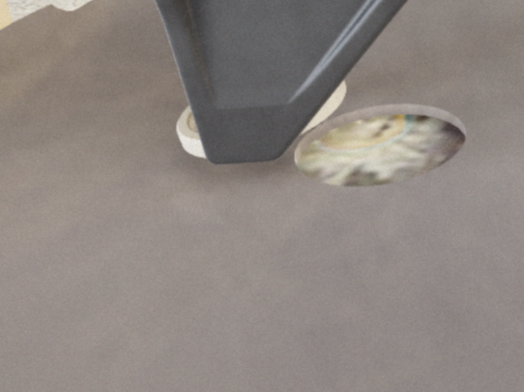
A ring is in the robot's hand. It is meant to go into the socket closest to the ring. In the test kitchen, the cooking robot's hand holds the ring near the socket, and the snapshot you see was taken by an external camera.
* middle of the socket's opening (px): x=379, y=142
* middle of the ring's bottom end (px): x=264, y=113
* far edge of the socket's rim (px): x=368, y=107
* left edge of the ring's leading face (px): x=182, y=140
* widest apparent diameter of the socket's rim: 173 px
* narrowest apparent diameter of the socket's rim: 79 px
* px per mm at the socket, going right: 5.7
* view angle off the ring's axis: 68 degrees
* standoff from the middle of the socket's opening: 7 mm
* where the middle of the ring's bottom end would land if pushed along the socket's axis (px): x=272, y=148

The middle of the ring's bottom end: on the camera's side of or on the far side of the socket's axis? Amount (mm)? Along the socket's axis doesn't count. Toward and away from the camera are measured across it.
6 mm to the far side

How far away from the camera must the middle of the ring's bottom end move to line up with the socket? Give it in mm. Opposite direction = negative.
-6
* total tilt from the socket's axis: 8 degrees
